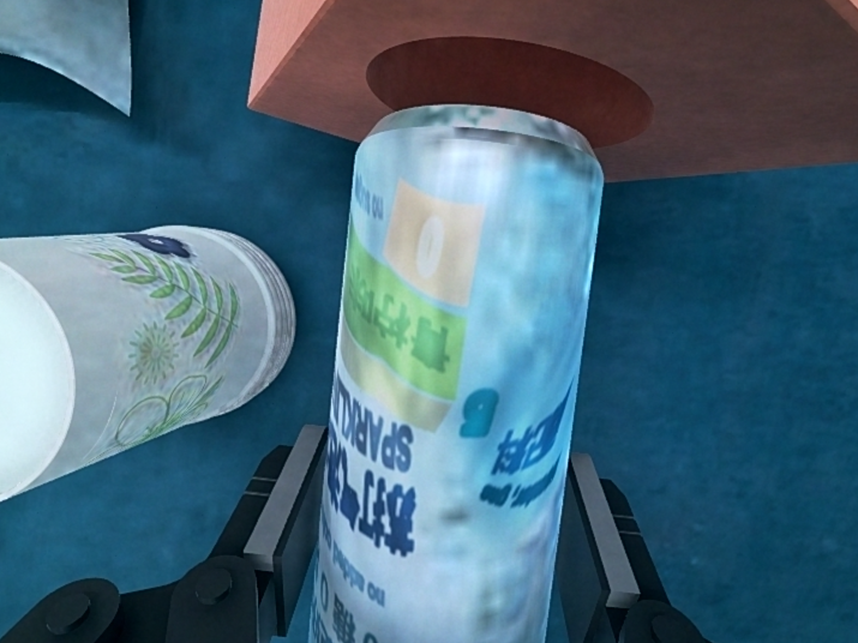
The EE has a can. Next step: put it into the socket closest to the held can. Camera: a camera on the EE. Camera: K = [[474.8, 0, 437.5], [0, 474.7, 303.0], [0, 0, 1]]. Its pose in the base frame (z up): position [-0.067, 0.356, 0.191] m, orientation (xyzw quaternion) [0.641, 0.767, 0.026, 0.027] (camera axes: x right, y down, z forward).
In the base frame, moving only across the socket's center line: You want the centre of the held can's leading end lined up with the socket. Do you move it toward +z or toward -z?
+z

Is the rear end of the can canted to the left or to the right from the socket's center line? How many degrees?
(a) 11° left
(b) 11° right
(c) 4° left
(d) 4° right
d

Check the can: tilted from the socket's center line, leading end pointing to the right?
no

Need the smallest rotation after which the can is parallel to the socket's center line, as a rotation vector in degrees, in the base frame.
[0, 1, -4]

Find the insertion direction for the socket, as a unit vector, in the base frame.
[-1.00, 0.00, 0.00]

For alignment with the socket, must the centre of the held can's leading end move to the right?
yes

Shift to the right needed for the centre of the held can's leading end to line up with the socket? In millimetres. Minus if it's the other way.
3.7

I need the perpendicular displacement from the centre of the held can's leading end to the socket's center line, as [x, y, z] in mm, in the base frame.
[0.0, 3.3, 8.0]

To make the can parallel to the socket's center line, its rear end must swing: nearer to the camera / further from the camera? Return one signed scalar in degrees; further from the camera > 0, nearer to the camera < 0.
1

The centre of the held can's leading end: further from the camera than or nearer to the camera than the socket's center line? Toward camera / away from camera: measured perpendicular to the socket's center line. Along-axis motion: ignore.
further

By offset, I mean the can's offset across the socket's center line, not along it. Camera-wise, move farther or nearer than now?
Nearer

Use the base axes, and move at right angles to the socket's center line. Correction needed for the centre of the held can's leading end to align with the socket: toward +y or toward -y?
+y

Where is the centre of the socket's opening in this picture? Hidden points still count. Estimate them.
(504, 108)

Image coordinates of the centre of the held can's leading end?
(480, 143)

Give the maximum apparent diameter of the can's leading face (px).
221

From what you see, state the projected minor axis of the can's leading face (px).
65

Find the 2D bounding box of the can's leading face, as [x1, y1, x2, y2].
[372, 101, 592, 169]

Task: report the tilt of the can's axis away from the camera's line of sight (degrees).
74

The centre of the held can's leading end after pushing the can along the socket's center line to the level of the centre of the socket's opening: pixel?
(485, 117)

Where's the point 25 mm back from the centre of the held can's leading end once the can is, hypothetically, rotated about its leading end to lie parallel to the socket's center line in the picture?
(460, 252)

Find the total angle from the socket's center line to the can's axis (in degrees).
4
